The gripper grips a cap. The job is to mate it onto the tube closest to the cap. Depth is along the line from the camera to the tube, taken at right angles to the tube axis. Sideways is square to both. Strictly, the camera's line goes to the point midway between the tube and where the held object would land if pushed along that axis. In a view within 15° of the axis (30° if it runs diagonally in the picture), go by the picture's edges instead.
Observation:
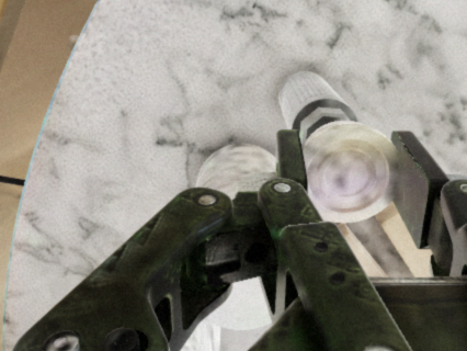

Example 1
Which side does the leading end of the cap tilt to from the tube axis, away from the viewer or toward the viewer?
toward

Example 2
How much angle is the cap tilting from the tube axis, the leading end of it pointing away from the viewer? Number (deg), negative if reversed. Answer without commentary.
-6

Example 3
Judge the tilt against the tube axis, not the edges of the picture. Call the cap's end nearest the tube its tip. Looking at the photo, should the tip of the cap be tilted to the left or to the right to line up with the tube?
To the left.

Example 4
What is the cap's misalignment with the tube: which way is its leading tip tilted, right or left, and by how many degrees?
Right, 7 degrees

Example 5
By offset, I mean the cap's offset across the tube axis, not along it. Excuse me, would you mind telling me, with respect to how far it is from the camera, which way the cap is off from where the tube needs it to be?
Too near the camera

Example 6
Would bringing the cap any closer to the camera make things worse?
Yes
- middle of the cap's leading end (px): (342, 158)
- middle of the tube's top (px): (330, 140)
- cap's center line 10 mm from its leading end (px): (346, 172)
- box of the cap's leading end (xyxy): [300, 119, 383, 194]
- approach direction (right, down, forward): [-0.04, -0.25, 0.97]
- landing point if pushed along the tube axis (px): (328, 136)
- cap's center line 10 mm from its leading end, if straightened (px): (348, 168)
